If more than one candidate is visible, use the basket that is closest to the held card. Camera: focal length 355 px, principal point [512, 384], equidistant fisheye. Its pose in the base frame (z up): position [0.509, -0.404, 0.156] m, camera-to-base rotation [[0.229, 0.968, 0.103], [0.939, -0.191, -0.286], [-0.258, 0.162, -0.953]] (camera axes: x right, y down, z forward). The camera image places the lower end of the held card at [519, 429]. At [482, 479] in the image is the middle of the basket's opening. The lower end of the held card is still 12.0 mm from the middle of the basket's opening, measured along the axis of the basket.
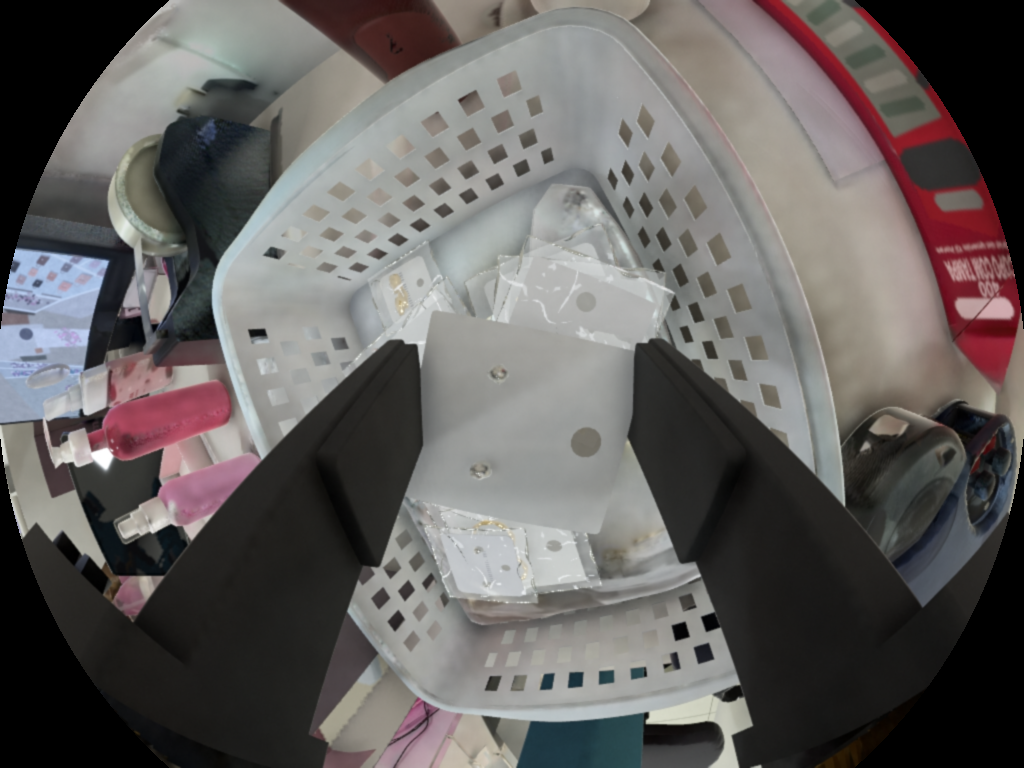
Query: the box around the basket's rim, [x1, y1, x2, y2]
[219, 17, 811, 701]

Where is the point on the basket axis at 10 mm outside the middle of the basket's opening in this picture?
[469, 495]

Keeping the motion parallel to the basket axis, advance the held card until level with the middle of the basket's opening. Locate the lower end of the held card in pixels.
[531, 415]

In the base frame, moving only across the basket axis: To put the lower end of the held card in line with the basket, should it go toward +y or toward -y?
-y

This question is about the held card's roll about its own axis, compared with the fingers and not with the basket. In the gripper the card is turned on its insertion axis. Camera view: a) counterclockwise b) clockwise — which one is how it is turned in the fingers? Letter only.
b

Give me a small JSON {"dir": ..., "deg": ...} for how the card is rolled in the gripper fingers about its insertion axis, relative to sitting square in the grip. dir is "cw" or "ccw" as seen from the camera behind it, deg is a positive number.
{"dir": "cw", "deg": 12}

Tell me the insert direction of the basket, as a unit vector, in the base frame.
[0.00, 0.00, -1.00]

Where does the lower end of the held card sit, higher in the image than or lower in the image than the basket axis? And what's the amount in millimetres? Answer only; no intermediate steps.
higher, 19.2 mm

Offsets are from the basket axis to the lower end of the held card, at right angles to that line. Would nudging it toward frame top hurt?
Yes

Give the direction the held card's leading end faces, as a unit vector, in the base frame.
[0.03, -0.24, -0.97]

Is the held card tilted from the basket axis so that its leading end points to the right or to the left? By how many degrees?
left, 13°

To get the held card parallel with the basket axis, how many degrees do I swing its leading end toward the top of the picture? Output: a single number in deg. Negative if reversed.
+5

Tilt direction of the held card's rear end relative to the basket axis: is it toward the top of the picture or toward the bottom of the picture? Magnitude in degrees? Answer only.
up, 5°

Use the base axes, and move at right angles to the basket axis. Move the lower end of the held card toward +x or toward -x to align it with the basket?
+x

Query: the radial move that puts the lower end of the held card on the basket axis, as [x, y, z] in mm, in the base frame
[15.5, -17.7, 0.0]

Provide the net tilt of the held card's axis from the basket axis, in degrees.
14°
